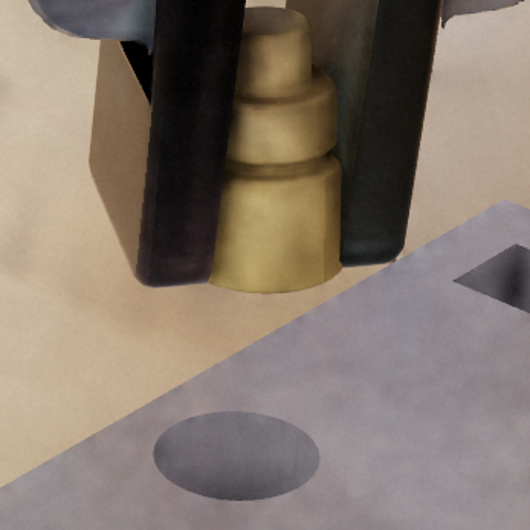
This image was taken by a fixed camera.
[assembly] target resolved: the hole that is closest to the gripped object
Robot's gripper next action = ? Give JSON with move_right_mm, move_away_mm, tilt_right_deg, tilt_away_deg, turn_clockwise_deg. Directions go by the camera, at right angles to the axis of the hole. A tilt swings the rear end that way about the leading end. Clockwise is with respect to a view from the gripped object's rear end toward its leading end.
{"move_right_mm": -2.0, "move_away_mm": -1.5, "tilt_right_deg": 1, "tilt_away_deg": -5, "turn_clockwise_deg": 0}
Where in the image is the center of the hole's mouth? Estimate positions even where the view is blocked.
(236, 455)
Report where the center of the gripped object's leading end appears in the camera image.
(264, 262)
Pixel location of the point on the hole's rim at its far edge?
(238, 411)
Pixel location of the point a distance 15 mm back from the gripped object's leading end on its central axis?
(266, 113)
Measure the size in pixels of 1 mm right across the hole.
10.4
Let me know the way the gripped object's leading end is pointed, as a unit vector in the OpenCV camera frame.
[-0.04, 0.92, 0.40]
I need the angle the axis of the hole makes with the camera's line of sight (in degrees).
58
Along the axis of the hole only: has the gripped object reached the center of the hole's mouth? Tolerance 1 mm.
no
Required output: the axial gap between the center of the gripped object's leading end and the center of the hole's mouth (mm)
20
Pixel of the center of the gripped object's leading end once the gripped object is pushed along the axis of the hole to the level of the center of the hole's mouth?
(257, 447)
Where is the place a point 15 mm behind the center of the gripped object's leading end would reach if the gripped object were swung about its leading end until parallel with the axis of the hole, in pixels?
(269, 119)
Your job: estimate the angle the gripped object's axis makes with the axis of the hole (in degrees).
5
